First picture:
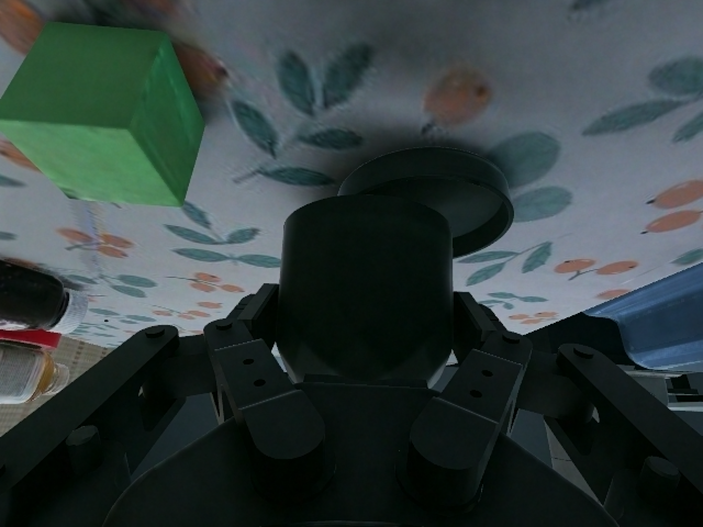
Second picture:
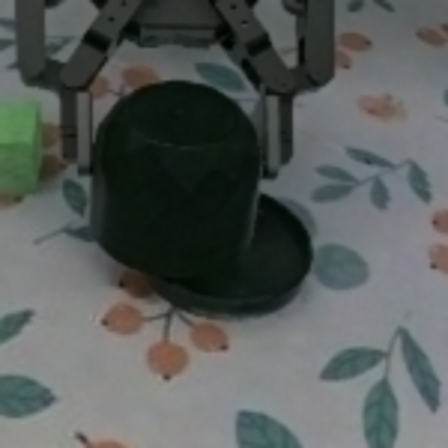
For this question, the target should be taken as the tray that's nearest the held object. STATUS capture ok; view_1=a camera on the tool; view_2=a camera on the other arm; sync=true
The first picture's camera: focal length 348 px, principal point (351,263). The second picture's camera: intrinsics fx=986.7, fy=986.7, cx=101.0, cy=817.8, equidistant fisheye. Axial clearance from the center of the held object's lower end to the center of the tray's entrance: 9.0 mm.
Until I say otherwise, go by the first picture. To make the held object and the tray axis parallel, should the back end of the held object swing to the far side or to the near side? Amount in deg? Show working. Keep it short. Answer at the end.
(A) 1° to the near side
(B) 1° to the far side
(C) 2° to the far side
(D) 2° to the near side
If it were straight, the held object would be seen about 63° from end-on
It's seen about 65° from end-on
Its back end leans 65 - 63 = 2° to the far side, so its leading end points to the near side
So: D
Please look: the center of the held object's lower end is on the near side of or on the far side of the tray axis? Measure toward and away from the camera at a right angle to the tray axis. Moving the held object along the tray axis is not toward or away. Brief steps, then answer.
The first picture: leading end at (366,239), tray at (419,229)
The second picture: leading end at (171,218), tray at (225,239)
Let g be the gap along the axis, d the offset away from the first picture's camera, and s the offset to the right in the first picture
s ≈ -25.2 mm
In the first picture it looks 3.3 mm out along the axis: 0.88 g + 0.48 d + 0.04 s = 3.3
In the second picture it looks 5.8 mm out along the axis: 0.71 g - 0.67 d + 0.22 s = 5.8
Solving: g = 9.0 mm, d = -7.4 mm
So: near side
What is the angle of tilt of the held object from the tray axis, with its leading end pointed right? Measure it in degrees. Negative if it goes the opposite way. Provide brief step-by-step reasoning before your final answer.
Leading end at (366,239)
50 mm back along its center line: (363,348)
If it were straight, that would be at (363,348)
The difference has a component of 0.8 px left
At about 2.42 px/mm, that's 0.8 / 2.42 = 0.3 mm
Its back end leans asin(0.3 / 50) = 0° that way
So: 0
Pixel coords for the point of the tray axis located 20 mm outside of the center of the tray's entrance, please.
(421,267)
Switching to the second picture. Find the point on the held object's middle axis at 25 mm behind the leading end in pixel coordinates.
(175,181)
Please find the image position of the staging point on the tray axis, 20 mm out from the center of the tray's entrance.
(230,210)
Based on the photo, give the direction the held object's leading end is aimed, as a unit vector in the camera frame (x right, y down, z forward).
[-0.01, 0.16, 0.99]
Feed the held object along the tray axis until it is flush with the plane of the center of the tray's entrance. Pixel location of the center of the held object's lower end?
(170,231)
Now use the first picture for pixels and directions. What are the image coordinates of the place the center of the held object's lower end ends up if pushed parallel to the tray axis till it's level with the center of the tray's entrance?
(367,222)
